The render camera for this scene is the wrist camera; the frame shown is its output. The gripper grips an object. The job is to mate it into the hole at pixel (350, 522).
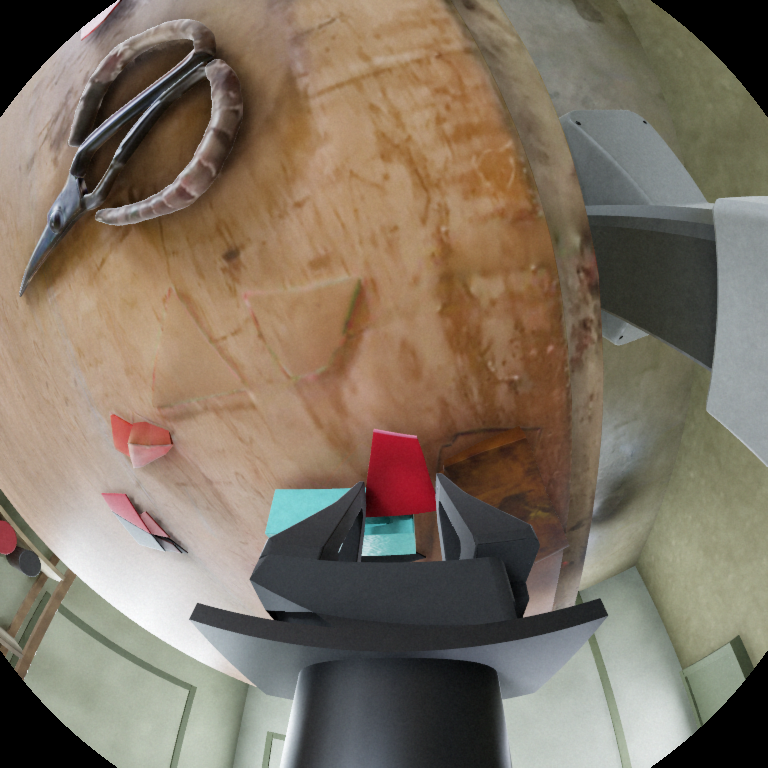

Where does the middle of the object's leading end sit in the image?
(401, 514)
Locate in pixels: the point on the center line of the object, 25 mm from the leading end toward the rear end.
(397, 476)
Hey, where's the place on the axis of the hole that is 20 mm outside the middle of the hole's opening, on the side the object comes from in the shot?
(342, 505)
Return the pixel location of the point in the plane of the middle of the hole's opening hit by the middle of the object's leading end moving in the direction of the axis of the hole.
(402, 518)
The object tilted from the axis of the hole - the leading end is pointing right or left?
Left
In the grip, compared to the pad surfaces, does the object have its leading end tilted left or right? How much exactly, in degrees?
Right, 4°
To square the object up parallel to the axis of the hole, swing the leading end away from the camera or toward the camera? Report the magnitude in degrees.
Away, 21°
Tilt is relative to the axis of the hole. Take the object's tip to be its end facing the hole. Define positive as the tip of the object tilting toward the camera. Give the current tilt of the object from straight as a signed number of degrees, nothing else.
21
